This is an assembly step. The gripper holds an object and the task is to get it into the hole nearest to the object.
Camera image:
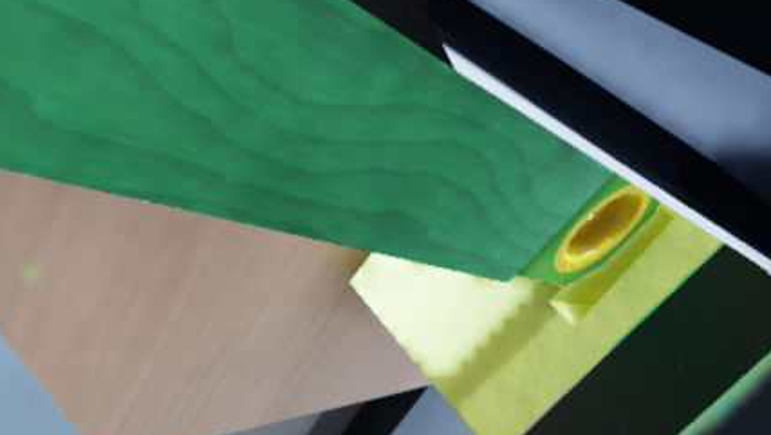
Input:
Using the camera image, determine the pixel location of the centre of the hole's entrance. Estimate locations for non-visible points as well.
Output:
[609, 261]
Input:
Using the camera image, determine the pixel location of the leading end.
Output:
[617, 228]
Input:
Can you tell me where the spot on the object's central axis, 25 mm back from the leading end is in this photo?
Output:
[567, 207]
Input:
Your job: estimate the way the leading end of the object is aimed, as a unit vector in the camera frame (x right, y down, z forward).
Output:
[0.64, 0.23, 0.73]
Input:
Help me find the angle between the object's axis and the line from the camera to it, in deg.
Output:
20
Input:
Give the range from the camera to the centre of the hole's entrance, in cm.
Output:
18.7 cm
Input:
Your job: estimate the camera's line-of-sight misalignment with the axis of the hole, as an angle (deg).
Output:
21
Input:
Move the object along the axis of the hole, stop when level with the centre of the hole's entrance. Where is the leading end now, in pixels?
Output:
[623, 229]
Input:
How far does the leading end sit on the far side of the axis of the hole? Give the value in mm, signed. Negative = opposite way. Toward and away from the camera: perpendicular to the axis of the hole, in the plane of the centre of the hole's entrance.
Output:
-2.0
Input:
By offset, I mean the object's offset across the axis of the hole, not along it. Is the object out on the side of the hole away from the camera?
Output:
No
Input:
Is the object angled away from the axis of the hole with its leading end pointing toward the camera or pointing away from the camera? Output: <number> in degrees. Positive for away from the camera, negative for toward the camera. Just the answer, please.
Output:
+1
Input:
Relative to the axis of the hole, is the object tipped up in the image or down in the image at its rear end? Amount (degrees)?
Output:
4° up
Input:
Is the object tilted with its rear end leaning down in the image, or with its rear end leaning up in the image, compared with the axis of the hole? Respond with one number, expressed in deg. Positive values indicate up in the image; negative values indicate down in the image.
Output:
+4
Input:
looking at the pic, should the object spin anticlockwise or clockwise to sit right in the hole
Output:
anticlockwise
